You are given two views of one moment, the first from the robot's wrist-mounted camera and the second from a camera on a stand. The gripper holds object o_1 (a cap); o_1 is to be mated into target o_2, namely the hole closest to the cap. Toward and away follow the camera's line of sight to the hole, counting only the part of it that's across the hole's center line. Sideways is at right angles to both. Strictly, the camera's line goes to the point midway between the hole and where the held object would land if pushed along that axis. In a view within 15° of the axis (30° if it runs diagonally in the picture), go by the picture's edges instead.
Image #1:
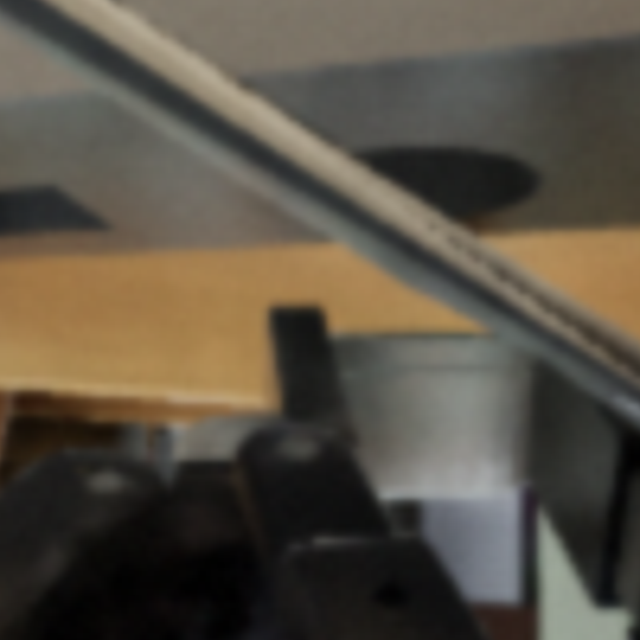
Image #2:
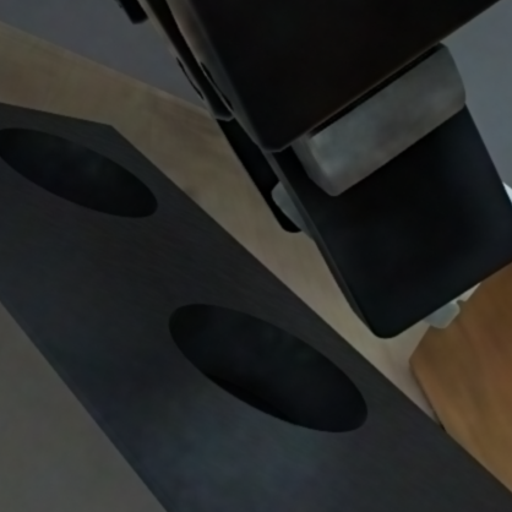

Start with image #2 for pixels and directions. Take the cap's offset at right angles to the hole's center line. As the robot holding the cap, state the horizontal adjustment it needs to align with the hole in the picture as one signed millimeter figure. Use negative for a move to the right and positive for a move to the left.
+3 mm
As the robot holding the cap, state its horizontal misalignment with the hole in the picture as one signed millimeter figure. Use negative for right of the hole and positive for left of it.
-3 mm
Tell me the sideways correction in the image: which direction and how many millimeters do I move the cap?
Left, 3 mm
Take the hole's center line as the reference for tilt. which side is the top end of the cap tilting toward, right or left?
right
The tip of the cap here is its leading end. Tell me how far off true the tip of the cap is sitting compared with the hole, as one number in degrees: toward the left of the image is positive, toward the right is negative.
10.0°
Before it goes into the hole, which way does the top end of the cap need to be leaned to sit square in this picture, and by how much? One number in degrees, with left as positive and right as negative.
10.0°
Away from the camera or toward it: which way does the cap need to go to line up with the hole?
toward
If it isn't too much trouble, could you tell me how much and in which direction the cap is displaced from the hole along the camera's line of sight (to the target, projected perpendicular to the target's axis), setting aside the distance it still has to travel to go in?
4 mm away from the camera
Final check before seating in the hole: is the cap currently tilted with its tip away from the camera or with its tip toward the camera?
It is tilted with its tip 8.9° toward the camera.
